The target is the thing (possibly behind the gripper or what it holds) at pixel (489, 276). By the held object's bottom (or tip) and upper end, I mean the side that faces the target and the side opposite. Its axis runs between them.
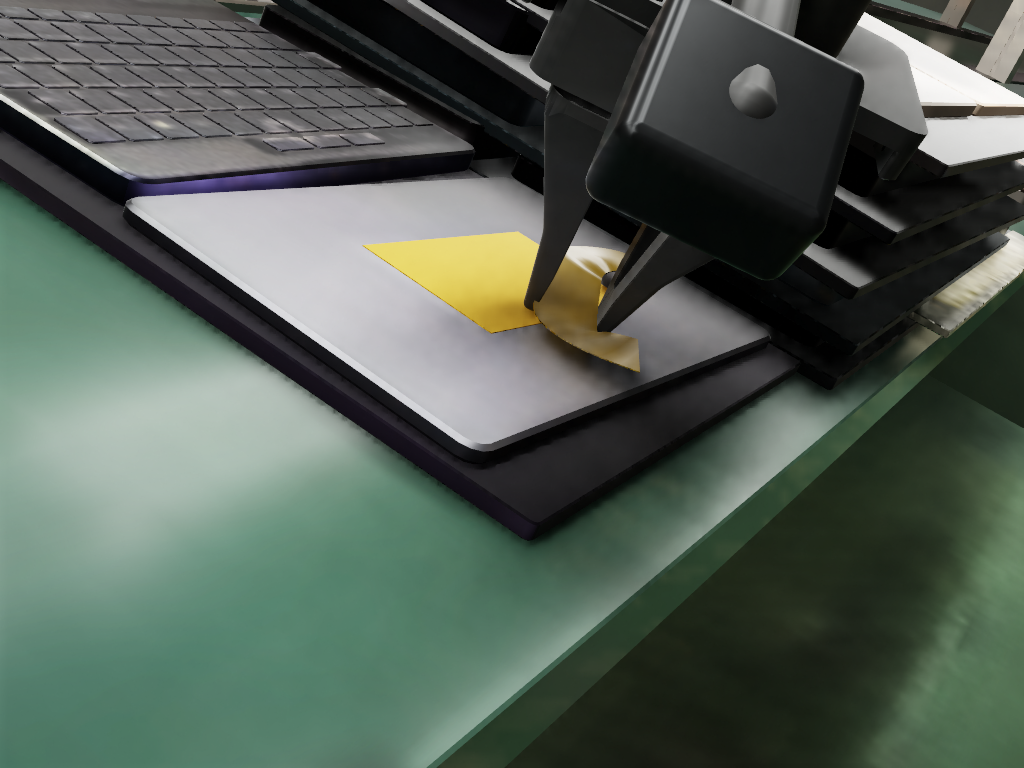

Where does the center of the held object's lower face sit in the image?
[581, 299]
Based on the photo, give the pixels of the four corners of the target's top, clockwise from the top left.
[117, 194], [493, 175], [766, 338], [481, 450]
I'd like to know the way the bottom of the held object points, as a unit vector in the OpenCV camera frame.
[-0.27, 0.89, 0.37]
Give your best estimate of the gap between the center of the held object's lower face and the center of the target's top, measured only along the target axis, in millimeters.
4.6
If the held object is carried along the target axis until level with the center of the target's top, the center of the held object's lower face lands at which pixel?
[575, 312]
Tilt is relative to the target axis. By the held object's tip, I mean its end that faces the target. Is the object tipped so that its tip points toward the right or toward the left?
Its tip points toward the right.
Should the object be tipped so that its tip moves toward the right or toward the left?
Its tip should move toward the left.
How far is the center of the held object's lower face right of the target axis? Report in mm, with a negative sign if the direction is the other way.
27.9
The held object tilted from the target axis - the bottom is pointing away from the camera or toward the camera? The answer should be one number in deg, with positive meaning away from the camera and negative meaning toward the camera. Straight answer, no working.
-1
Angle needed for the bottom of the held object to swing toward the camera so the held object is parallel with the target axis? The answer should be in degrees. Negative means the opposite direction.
-1
